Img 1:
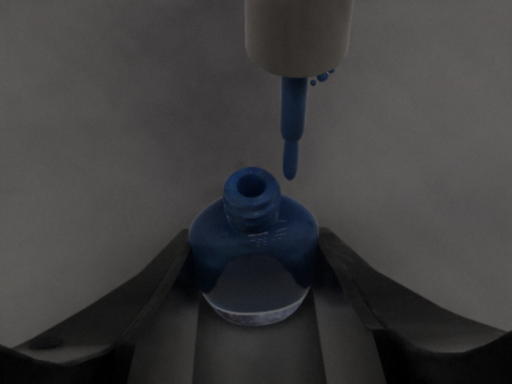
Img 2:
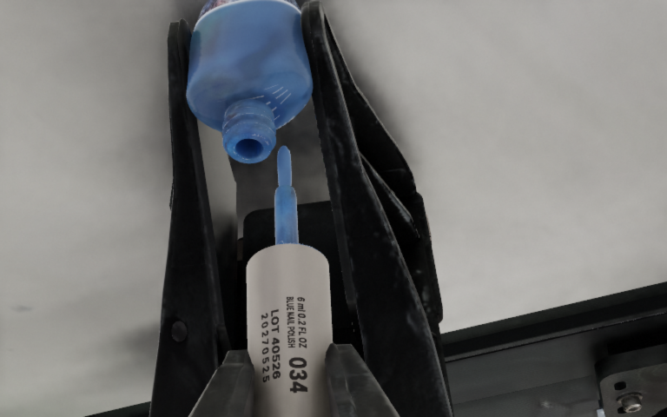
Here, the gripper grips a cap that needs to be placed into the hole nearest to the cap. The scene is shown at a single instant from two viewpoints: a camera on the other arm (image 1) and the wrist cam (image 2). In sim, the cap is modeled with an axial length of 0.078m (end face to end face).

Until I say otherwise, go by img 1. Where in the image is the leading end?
(289,178)

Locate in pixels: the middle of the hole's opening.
(251,185)

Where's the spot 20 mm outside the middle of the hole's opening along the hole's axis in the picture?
(249,120)

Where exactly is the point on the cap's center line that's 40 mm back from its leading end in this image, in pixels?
(297,14)

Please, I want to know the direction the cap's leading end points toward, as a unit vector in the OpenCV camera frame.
[0.02, 0.61, 0.79]

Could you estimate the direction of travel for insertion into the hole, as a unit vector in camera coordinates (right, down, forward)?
[0.01, 0.59, 0.81]

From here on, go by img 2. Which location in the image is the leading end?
(283,147)

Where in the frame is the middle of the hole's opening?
(249,148)

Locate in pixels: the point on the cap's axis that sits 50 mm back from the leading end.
(289,336)

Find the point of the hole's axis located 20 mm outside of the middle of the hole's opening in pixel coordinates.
(249,215)

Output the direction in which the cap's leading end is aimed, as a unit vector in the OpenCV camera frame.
[-0.07, -0.76, 0.64]

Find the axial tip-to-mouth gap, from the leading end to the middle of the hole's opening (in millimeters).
1.7 mm

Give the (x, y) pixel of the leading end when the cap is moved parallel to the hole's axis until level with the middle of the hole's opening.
(283,142)

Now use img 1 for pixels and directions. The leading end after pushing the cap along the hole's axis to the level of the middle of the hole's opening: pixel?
(289,182)

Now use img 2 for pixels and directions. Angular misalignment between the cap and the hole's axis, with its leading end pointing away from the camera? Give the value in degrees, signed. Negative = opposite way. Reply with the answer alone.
1

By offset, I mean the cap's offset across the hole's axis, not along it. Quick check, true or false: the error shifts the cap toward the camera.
True

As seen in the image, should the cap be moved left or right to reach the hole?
Left

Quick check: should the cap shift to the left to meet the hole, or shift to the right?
It should shift to the left.

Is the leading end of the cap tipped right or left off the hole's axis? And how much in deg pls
Right, 1 degree

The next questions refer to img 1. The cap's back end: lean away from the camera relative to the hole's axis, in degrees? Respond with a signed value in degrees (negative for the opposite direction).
1

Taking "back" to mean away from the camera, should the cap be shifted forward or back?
forward

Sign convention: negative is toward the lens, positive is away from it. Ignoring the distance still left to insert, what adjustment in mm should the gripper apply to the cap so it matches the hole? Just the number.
-0.8
